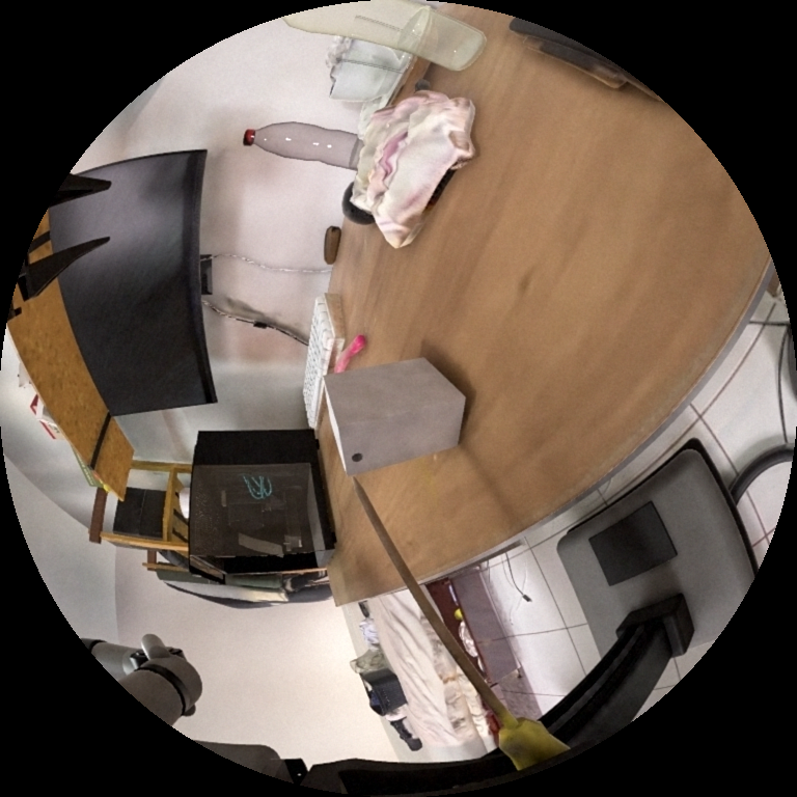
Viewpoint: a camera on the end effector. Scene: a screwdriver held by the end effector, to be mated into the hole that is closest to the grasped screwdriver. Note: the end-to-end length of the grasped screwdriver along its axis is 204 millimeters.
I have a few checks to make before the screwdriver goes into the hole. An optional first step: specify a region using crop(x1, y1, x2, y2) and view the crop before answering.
crop(290, 420, 400, 530)
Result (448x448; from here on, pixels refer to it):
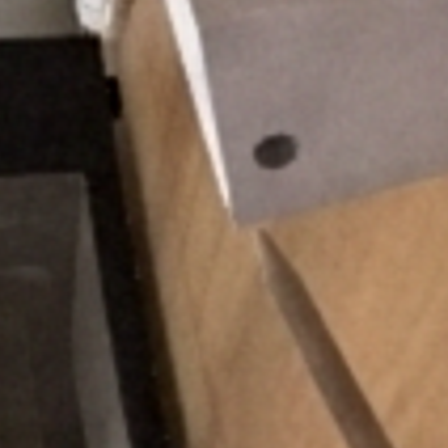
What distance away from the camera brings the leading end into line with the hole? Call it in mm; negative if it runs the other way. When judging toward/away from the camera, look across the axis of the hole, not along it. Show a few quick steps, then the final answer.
Leading end at (259, 233), hole at (276, 151)
Gap along the axis ≈ 2.2 mm
Pushed straight in, it lands at (254, 219)
Its miss has a component of 56.9 px farther from the camera
Scale that way ≈ 5.96 px/mm
Offset = 56.9 / 5.96 = 9.5 mm
Answer: -9.5
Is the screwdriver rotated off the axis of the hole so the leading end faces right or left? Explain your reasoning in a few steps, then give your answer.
Leading end at (259, 233)
20 mm back along its center line: (330, 372)
If it were straight, that would be at (307, 371)
The difference has a component of 21.5 px right
At about 9.62 px/mm, that's 21.5 / 9.62 = 2.2 mm
Its rear end leans asin(2.2 / 20) = 6° that way, so its leading end points left
Answer: left
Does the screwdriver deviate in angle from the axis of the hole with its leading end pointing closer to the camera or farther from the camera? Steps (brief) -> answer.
Leading end at (259, 233)
20 mm back along its center line: (330, 372)
If it were straight, that would be at (307, 371)
The difference has a component of 9.4 px farther from the camera
At about 5.13 px/mm, that's 9.4 / 5.13 = 1.8 mm
Its rear end leans asin(1.8 / 20) = 5° that way, so its leading end points closer to the camera
Answer: closer
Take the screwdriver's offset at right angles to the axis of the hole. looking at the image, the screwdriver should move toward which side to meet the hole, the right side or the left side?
the right side
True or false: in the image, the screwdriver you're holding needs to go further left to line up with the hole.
False
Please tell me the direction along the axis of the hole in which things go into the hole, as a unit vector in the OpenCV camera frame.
[-0.36, -0.52, 0.78]
